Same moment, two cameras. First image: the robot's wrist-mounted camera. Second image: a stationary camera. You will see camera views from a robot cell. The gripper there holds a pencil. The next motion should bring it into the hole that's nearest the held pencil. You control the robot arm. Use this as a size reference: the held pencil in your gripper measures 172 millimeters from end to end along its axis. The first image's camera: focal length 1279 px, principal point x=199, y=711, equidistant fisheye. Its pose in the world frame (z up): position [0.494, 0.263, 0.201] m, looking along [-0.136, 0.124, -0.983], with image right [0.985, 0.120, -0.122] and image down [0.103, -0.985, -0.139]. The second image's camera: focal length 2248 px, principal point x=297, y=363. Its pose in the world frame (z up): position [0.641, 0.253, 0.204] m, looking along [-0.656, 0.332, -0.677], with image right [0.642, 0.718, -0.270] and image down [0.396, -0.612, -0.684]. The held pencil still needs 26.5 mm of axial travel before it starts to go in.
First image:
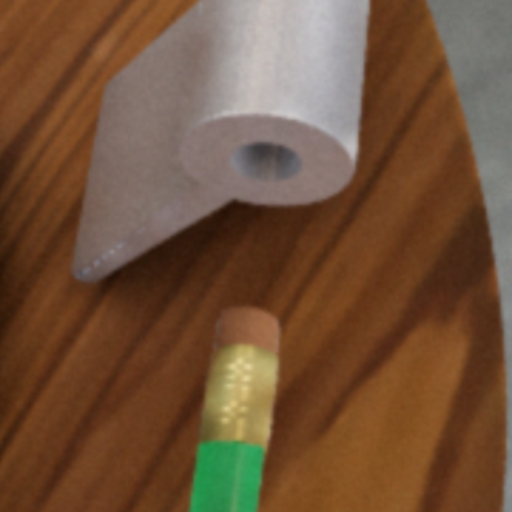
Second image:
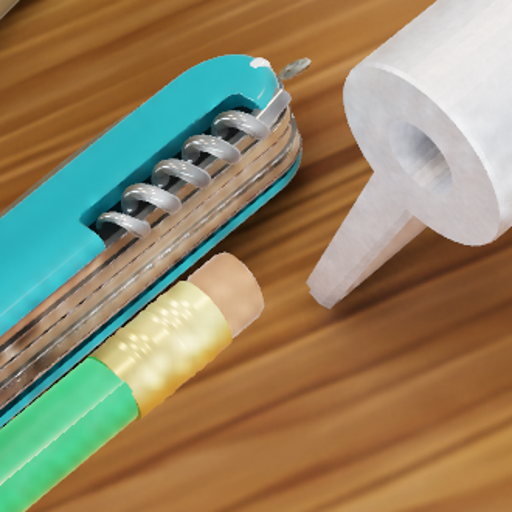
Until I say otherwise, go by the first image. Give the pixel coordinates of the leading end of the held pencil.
x=250, y=315
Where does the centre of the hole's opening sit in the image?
x=266, y=162
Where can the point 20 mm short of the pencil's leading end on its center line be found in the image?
x=231, y=457
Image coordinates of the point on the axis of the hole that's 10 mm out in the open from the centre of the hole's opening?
x=258, y=221
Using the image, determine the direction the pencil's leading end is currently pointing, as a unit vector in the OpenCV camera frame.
[0.13, -0.99, 0.11]
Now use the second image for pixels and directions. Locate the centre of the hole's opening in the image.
x=420, y=157
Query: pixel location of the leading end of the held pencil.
x=246, y=278
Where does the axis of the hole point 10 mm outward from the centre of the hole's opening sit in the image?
x=357, y=209
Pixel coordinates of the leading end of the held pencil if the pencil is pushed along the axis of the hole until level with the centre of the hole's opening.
x=417, y=136
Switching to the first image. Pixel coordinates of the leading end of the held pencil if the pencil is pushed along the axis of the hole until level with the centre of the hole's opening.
x=270, y=149
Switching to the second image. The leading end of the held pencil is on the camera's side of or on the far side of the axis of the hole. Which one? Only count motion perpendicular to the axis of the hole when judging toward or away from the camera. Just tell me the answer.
camera's side
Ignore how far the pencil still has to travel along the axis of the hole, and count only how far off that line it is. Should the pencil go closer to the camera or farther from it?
Farther
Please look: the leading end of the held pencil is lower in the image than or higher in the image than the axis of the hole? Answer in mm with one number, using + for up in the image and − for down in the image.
2
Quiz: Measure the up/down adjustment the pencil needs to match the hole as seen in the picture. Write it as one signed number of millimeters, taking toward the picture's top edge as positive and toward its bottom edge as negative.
-2 mm
